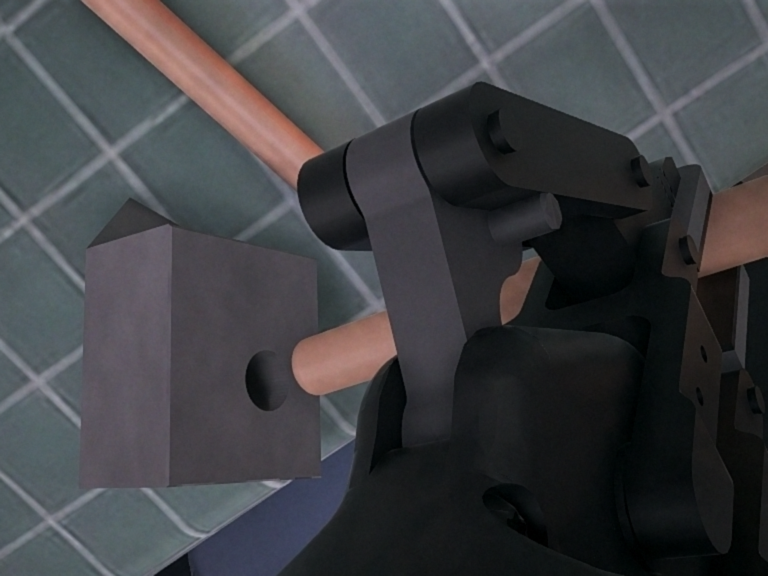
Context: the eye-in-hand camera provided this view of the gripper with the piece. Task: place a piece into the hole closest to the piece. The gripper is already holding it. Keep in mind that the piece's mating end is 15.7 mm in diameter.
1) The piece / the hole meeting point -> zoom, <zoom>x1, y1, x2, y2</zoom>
<zoom>230, 290, 410, 470</zoom>
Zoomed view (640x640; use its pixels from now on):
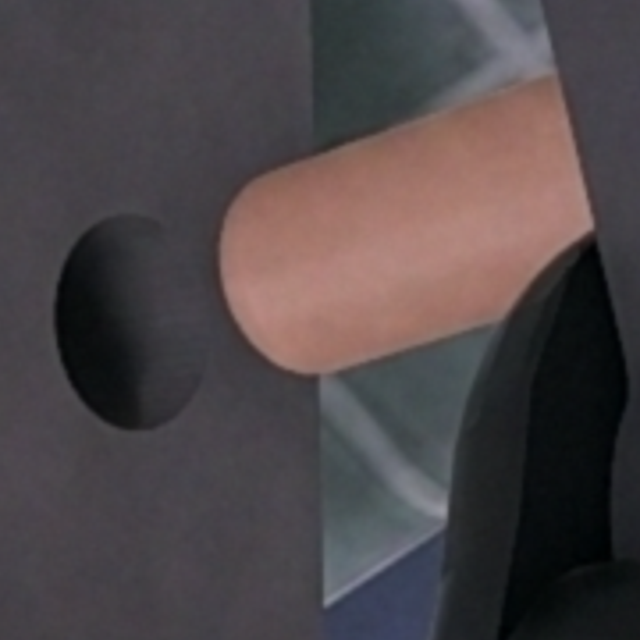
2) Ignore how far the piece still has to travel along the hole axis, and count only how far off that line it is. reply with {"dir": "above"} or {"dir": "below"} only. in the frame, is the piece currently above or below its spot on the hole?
{"dir": "above"}
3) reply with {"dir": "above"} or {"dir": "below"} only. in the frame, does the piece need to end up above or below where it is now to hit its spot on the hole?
{"dir": "below"}
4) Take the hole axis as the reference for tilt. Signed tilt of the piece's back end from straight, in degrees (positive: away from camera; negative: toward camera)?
+7°
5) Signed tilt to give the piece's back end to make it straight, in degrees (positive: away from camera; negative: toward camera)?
-7°
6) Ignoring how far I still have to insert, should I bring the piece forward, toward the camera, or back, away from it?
I should bring it forward.
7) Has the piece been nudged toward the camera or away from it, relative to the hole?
Away from it
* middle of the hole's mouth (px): (134, 322)
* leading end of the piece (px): (266, 283)
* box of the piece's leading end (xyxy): [205, 191, 325, 375]
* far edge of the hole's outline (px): (209, 312)
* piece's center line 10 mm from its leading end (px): (371, 248)
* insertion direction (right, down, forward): [-0.79, 0.15, 0.60]
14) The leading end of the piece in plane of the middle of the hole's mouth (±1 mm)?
no
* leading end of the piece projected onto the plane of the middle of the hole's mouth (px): (152, 297)
